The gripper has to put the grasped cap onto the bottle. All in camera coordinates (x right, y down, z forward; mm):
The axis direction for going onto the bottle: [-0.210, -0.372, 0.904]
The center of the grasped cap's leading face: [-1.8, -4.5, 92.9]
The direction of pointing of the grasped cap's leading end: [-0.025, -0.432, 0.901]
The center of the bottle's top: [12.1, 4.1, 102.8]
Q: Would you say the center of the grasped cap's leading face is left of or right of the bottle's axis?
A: left
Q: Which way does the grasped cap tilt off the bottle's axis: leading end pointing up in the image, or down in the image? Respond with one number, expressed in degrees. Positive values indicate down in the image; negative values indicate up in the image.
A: -3
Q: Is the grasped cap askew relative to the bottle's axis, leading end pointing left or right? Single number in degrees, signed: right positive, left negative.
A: 11
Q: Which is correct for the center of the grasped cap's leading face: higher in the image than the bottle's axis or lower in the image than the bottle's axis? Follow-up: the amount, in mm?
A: 12 mm higher
